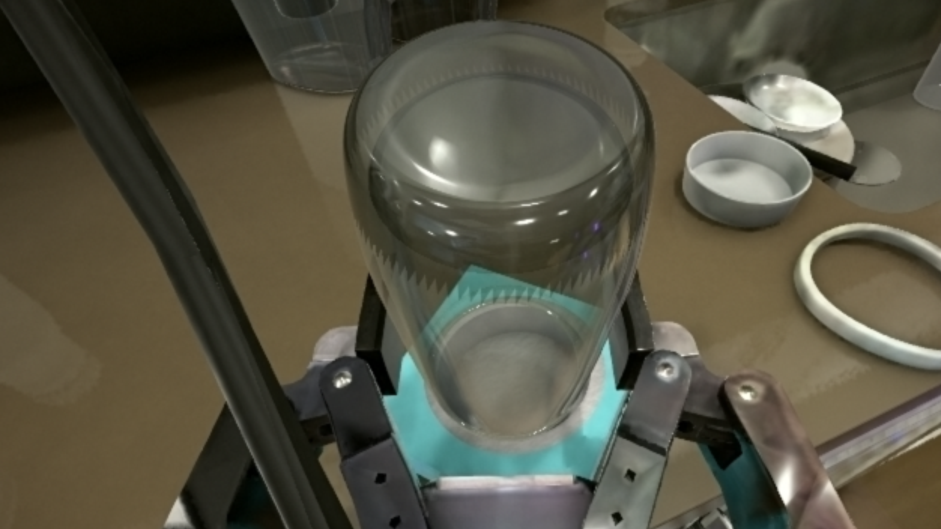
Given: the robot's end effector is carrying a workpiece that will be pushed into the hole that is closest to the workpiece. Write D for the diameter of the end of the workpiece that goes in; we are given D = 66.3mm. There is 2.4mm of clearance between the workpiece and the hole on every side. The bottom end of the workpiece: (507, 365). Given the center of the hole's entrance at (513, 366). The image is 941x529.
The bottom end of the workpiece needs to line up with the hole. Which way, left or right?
Right
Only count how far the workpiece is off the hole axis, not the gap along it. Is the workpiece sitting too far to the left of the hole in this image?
Yes
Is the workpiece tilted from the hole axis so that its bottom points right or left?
Left
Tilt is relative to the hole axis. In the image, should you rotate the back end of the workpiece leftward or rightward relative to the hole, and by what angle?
Leftward, 2.8°
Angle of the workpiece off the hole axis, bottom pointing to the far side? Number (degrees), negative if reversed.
8.7
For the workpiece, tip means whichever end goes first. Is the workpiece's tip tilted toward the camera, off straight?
No.
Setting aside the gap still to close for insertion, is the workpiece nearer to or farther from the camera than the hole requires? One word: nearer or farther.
nearer
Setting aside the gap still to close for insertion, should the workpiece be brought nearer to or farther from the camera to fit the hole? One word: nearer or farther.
farther
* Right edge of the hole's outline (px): (589, 355)
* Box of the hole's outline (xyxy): [438, 306, 590, 438]
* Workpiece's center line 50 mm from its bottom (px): (505, 305)
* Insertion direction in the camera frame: [0.05, 0.59, 0.81]
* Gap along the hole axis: 19.3 mm
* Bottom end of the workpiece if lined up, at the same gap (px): (511, 343)
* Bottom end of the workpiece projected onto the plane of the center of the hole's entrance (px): (510, 387)
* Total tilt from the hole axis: 9.2°
